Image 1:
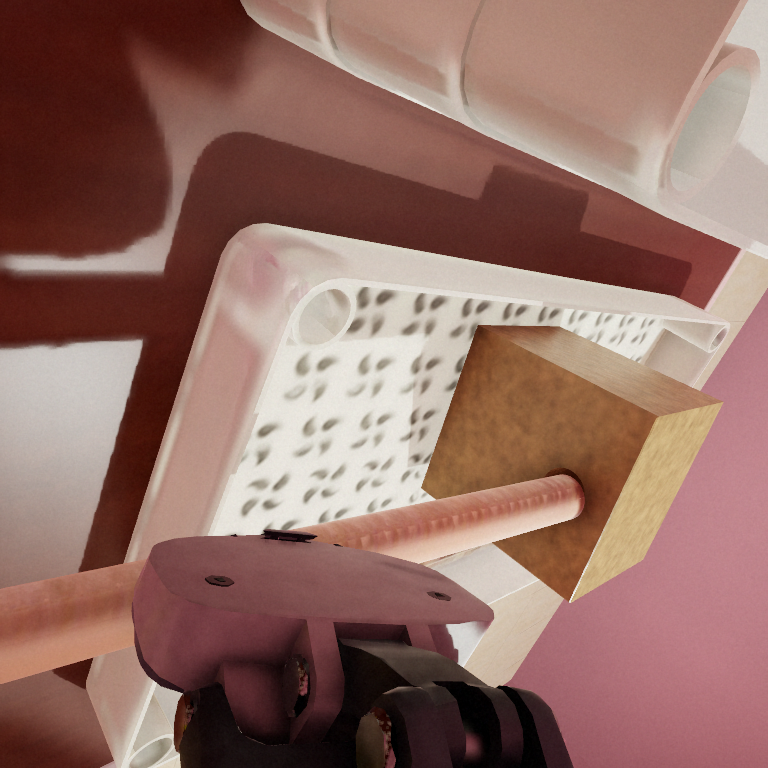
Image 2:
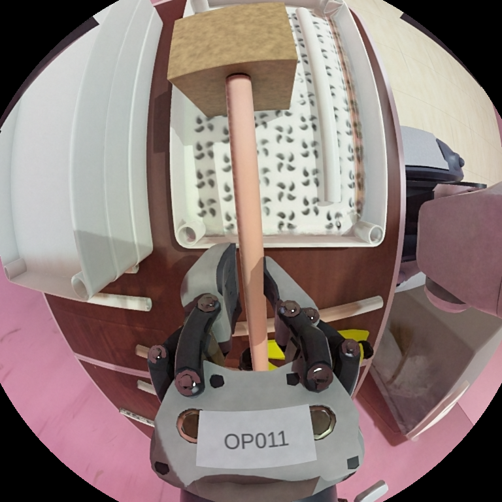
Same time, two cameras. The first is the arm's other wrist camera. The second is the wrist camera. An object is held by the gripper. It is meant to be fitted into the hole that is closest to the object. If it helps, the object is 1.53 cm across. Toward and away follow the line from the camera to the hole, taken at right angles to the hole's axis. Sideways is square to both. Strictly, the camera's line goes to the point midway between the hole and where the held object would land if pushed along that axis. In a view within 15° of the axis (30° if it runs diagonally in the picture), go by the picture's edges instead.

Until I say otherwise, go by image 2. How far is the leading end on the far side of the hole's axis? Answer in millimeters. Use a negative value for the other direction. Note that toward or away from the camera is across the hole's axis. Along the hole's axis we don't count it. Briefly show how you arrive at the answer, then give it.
Image 2: leading end at x=238, y=80, hole at x=238, y=79
Image 1: leading end at x=564, y=496, hole at x=562, y=491
Let g be the gap along the axis, d the offset away from image 2's camera, and s the offset to the right in image 2
s ≈ -0.2 mm
In image 2 it looks 0.9 mm out along the axis: 0.83 g + 0.56 d = 0.9
In image 1 it looks 2.1 mm across the axis (down is positive): -0.84 d + 0.54 s = 2.1
Solving: g = 2.9 mm, d = -2.6 mm
Final answer: -2.6
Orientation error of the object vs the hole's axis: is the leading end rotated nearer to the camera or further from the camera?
nearer
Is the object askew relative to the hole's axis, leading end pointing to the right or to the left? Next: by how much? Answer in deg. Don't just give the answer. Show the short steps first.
Leading end at x=238, y=80
50 mm back along its center line: x=243, y=155
If it were straight, that would be at x=242, y=154
The difference has a component of 1.5 px to the right
At about 1.77 px/mm, that's 1.5 / 1.77 = 0.8 mm
Its back end leans asin(0.8 / 50) = 1° that way, so its leading end points to the left
Final answer: left, 1 degree
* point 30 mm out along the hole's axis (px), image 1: x=514, y=507
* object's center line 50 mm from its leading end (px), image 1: x=467, y=520
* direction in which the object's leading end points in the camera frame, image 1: [0.75, -0.02, 0.66]
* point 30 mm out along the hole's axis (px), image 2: x=240, y=119
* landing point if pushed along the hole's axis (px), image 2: x=237, y=77
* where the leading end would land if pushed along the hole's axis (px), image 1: x=568, y=495
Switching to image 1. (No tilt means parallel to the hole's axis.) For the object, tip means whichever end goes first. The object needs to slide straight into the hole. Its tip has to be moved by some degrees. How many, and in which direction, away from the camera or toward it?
3 degrees, away from the camera.
